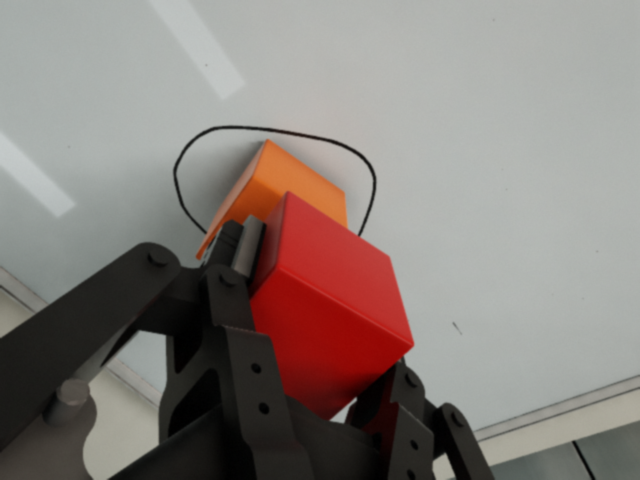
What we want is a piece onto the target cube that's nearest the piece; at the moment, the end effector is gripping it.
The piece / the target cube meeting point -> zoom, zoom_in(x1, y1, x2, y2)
zoom_in(50, 90, 430, 470)
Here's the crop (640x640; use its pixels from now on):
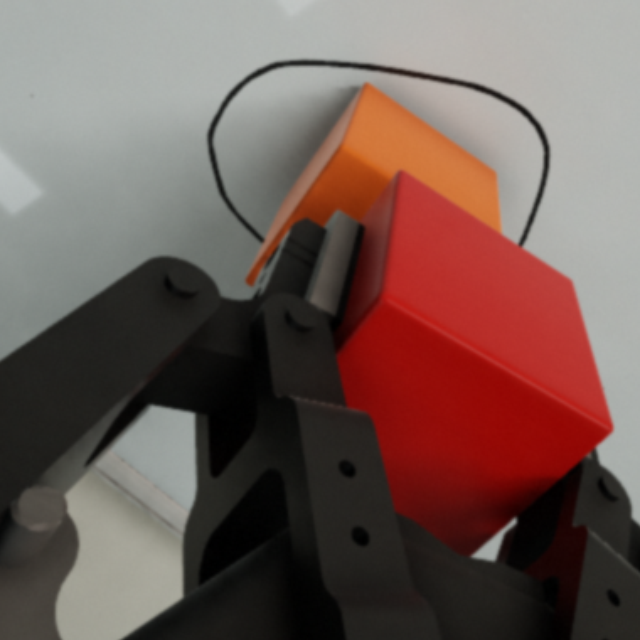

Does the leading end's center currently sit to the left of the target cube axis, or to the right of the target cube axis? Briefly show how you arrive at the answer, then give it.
Leading end at (428, 299), target cube at (372, 269)
Gap along the axis ≈ 15.7 mm
Pushed straight on, it lands at (431, 264)
Its miss has a component of 58.0 px to the right
Scale that way ≈ 3.84 px/mm
Offset = 58.0 / 3.84 = 15.1 mm
Final answer: right

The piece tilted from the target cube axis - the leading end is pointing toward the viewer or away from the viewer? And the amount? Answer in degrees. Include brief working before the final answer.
Leading end at (428, 299)
50 mm back along its center line: (421, 454)
If it were straight, that would be at (415, 458)
The difference has a component of 5.0 px toward the viewer
At about 3.89 px/mm, that's 5.0 / 3.89 = 1.3 mm
Its rear end leans asin(1.3 / 50) = 1° that way, so its leading end points away from the viewer
Final answer: 1° away

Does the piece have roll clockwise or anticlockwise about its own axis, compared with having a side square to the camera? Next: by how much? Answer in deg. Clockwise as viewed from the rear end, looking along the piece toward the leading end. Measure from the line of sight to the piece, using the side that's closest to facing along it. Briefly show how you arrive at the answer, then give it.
Across its leading end, its midline runs from (339, 246) to (509, 347)
Square to the camera, that would run from (324, 295) to (531, 303)
So it's rolled about 33° clockwise
Final answer: 33° clockwise

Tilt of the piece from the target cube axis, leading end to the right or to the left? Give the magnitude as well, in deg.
1° left

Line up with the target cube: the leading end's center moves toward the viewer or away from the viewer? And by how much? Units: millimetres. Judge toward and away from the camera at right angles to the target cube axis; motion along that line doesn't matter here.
4.2 mm away
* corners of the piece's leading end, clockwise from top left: (400, 165), (574, 279), (451, 407), (286, 318)
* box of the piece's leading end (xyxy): [286, 165, 574, 407]
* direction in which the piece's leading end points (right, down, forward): [-0.01, -0.50, 0.86]
